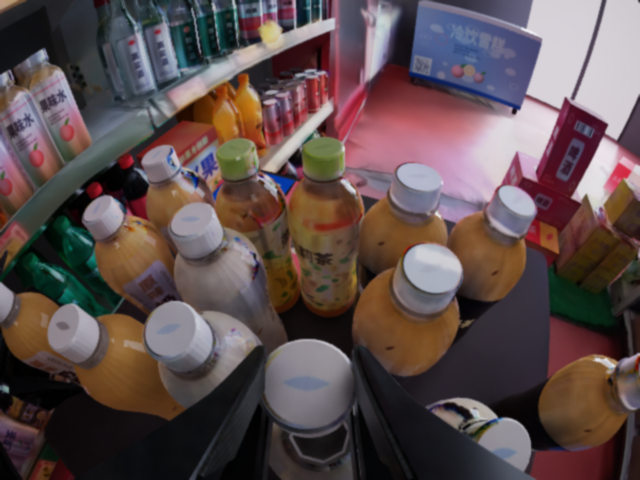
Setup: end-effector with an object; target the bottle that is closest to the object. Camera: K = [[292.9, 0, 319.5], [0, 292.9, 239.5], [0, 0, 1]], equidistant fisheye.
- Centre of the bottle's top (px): [320, 434]
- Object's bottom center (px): [309, 395]
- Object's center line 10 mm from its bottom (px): [308, 389]
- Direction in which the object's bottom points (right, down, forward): [0.02, 0.67, 0.74]
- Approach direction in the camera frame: [0.00, 0.63, 0.78]
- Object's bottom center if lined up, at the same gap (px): [320, 433]
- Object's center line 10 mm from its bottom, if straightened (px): [308, 391]
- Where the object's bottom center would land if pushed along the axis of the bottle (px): [310, 399]
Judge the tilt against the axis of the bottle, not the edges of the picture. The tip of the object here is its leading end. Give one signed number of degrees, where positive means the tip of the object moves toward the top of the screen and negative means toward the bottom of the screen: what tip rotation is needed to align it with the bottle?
3
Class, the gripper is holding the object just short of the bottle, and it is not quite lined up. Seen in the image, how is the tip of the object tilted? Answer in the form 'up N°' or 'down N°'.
down 3°
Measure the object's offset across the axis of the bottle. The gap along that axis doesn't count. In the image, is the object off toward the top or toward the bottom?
Top
